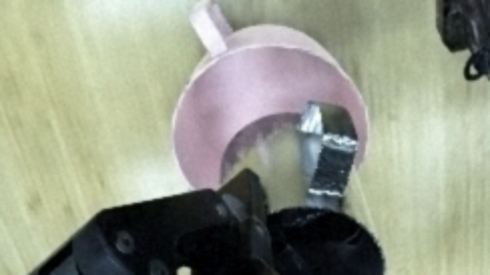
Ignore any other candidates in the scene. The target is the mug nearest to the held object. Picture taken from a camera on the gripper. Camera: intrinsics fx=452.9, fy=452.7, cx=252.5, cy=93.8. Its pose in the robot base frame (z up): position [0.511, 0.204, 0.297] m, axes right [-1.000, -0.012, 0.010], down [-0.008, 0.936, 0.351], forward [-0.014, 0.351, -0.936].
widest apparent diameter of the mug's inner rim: 192 px
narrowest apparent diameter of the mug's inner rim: 172 px
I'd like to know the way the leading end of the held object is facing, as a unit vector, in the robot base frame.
[0.00, 0.01, -1.00]
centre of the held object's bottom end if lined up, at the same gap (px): (272, 163)
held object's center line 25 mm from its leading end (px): (289, 195)
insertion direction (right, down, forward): [-0.01, -0.35, 0.94]
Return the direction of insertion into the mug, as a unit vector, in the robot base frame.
[0.00, 0.00, -1.00]
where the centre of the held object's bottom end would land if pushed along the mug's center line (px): (282, 148)
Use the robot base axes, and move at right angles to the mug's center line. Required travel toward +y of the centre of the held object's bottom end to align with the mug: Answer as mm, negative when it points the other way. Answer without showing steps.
-5.7
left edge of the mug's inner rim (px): (175, 152)
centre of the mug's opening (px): (270, 140)
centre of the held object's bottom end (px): (286, 171)
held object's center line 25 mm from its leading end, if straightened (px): (289, 196)
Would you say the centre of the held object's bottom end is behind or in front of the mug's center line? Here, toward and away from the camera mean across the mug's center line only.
behind
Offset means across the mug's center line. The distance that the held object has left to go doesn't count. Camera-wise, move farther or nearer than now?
Nearer
